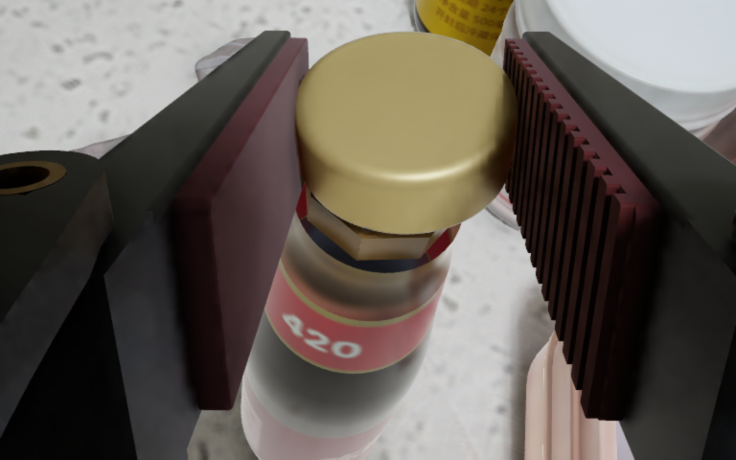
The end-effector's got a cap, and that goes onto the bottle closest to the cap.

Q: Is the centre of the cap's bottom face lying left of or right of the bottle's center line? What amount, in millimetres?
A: right, 1.8 mm
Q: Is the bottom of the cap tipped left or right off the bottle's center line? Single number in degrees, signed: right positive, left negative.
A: 12
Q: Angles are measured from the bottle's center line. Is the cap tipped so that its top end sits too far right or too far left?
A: left
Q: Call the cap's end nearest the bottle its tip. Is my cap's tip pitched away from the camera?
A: No.
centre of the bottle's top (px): (388, 166)
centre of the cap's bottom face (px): (404, 153)
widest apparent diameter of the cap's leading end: 211 px
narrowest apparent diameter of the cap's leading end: 150 px
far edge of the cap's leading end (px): (429, 87)
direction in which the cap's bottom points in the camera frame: [0.02, 0.63, 0.78]
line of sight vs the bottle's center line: 33°
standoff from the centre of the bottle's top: 4.8 mm
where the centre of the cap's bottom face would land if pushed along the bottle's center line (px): (399, 169)
